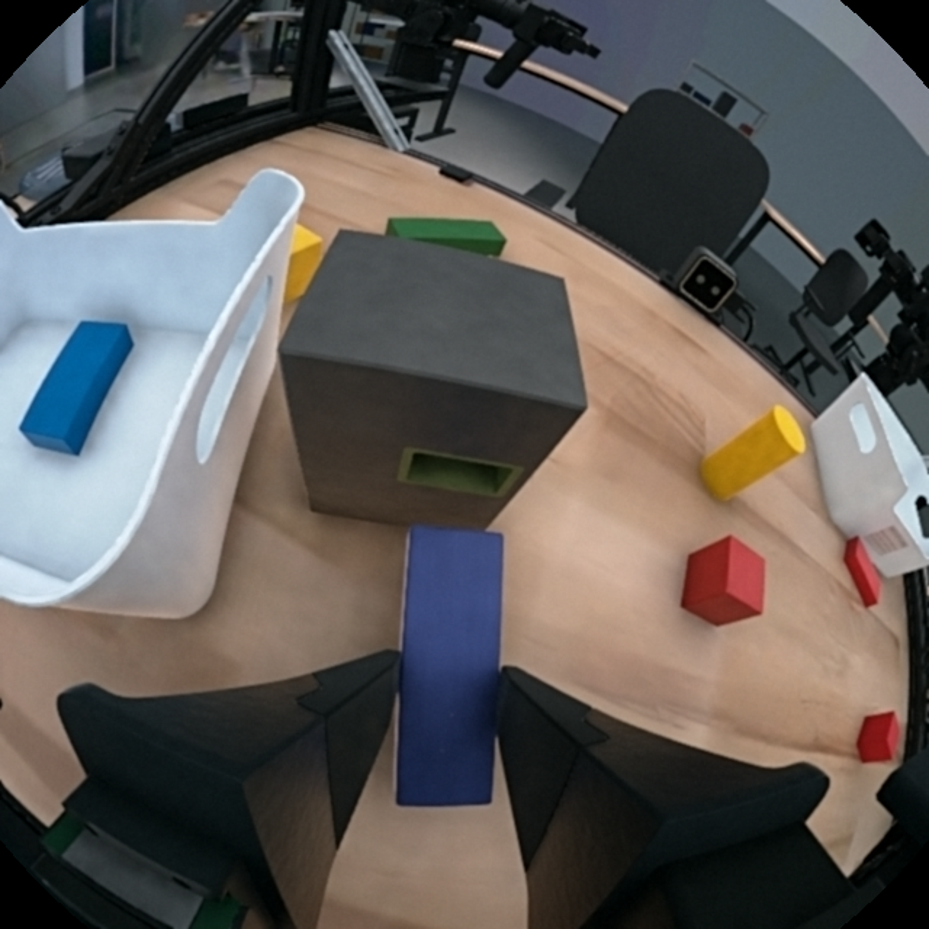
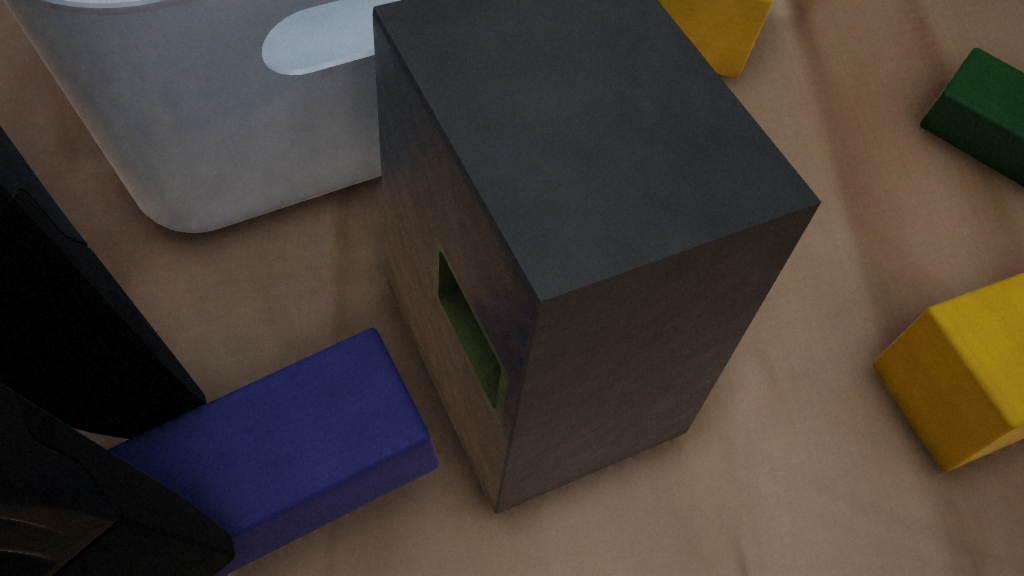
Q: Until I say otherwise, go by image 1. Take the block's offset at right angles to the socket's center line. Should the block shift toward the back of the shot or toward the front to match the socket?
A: Toward the front

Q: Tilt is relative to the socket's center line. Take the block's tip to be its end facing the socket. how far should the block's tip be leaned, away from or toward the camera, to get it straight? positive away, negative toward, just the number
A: +8°

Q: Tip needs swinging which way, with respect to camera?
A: Away from the camera.

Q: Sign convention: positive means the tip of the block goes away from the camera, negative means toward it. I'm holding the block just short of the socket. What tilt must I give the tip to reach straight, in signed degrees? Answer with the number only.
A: 8
